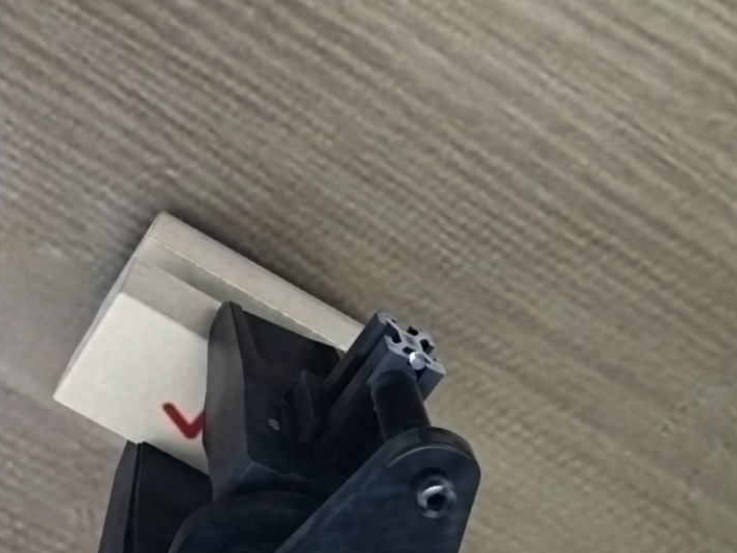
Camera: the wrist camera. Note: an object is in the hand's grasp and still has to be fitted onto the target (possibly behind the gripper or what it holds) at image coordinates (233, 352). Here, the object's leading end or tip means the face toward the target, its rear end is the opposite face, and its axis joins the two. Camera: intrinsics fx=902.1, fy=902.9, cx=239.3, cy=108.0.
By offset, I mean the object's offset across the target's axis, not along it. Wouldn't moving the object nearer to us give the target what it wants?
No
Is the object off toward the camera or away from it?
toward
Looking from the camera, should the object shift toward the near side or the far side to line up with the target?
Far side
